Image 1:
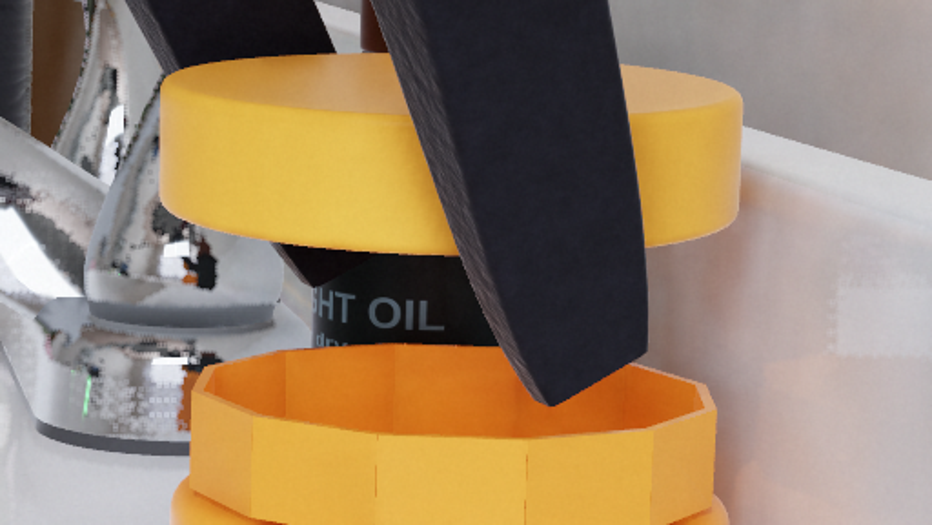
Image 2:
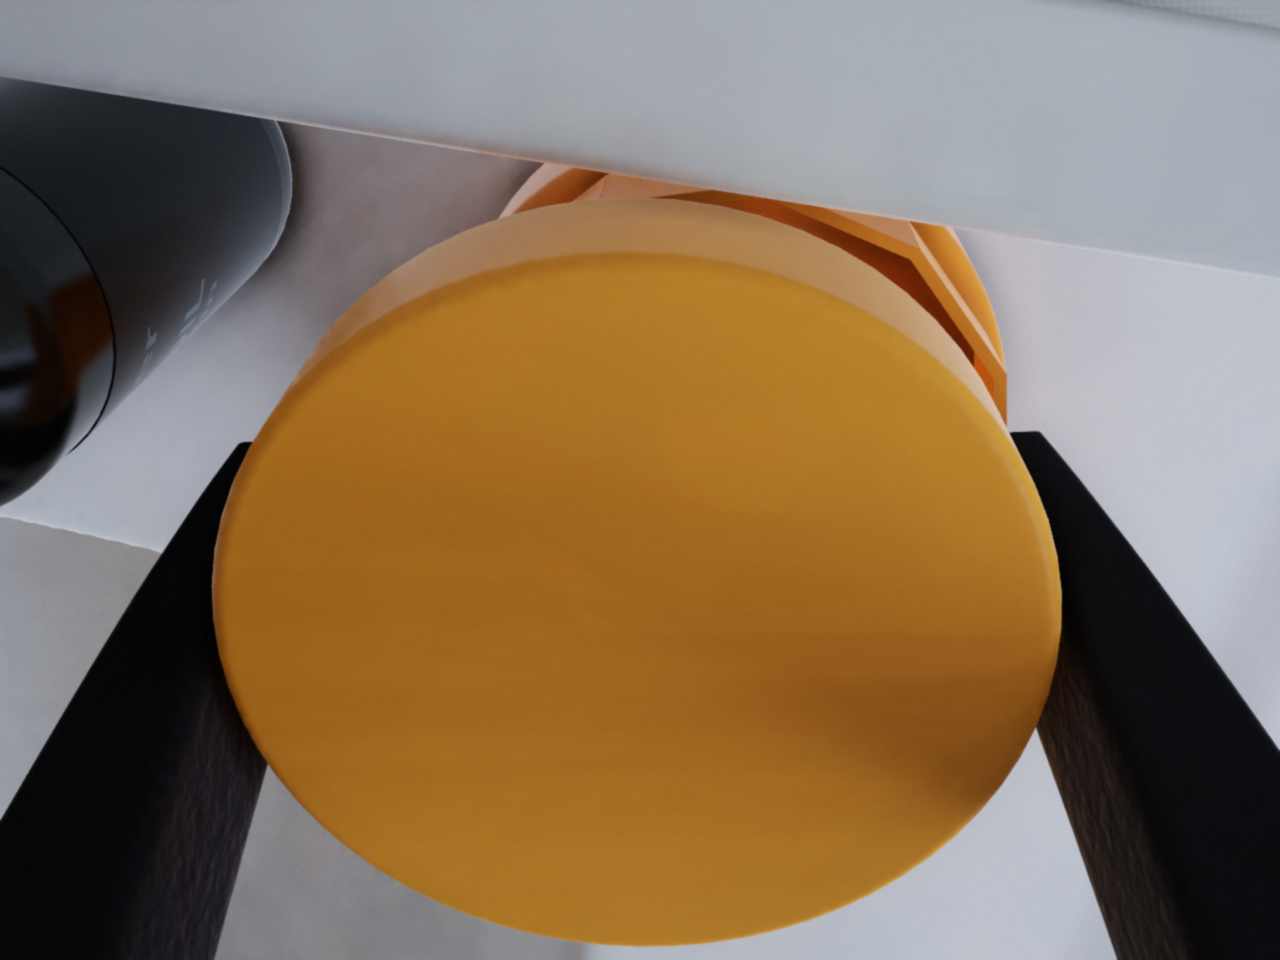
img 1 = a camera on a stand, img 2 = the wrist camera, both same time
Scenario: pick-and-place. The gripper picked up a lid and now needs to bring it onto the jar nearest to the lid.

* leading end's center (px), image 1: (449, 208)
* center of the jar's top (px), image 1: (454, 386)
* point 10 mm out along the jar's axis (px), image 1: (457, 308)
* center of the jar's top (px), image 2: (716, 473)
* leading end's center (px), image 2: (638, 561)
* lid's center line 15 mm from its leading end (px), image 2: (632, 655)
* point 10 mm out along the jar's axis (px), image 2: (715, 516)
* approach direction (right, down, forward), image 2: [0.06, -0.47, 0.88]
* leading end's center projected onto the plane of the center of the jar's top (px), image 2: (650, 461)
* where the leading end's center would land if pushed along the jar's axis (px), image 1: (442, 375)
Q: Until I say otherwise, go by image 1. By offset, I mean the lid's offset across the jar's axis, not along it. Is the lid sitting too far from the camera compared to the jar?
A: Yes
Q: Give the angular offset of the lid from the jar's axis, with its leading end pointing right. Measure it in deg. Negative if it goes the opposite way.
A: 1
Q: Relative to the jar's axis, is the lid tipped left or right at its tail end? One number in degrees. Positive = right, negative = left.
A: -1
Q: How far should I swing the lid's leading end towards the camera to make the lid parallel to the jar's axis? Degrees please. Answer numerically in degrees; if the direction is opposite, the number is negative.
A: 2
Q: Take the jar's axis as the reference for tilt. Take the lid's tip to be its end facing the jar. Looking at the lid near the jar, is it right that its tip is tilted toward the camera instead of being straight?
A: No
